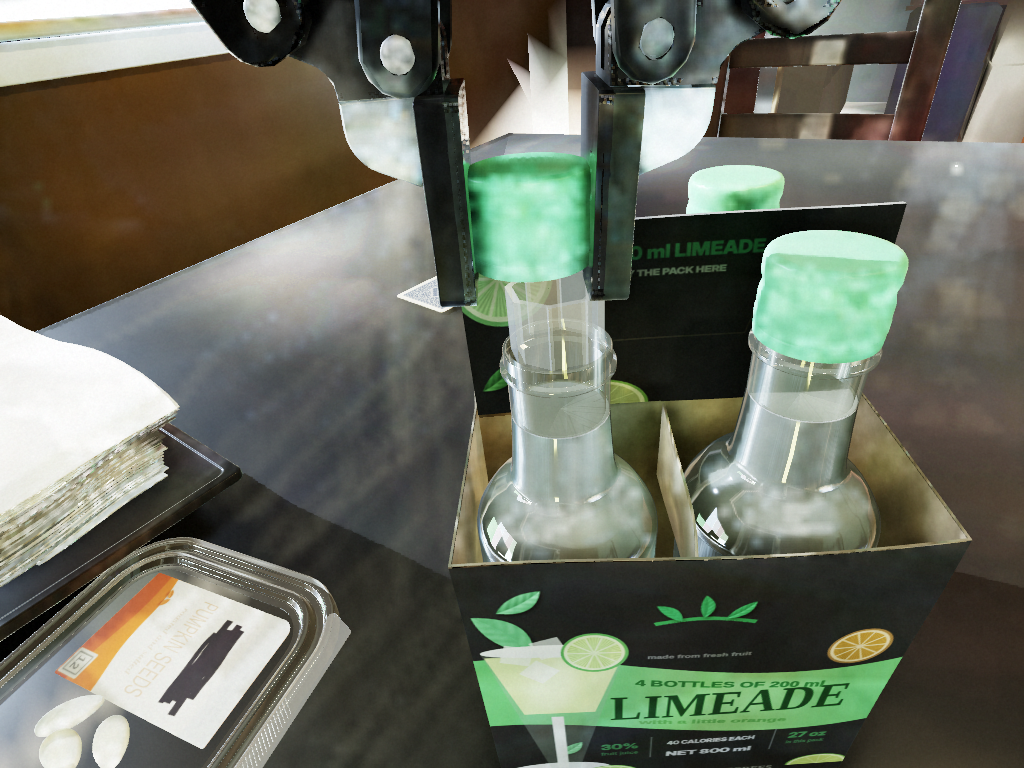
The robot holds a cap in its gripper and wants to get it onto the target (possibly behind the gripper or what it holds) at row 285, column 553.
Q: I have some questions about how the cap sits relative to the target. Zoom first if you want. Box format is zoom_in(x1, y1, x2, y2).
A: zoom_in(440, 110, 720, 390)
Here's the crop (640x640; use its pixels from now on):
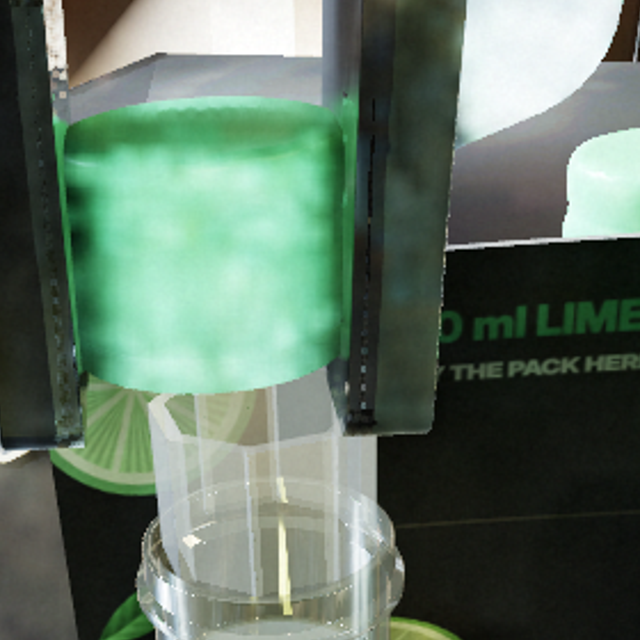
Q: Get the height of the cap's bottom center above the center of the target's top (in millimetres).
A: 5
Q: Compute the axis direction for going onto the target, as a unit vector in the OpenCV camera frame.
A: [0.09, 0.83, 0.56]
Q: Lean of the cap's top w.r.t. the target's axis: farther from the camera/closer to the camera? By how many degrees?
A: 1 degree farther
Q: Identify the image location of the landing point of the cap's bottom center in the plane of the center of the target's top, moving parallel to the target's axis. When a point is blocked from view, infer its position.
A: (212, 387)
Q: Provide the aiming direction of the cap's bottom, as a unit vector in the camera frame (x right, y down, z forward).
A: [0.06, 0.84, 0.54]
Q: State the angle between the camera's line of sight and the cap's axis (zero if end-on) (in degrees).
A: 70
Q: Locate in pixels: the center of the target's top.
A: (260, 402)
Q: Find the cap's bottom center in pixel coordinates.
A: (209, 340)
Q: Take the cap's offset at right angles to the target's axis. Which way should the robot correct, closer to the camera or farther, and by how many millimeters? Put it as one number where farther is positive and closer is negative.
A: -4 mm
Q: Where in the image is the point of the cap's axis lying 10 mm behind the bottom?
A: (204, 229)
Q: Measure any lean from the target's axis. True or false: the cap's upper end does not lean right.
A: false
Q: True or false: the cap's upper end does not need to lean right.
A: true
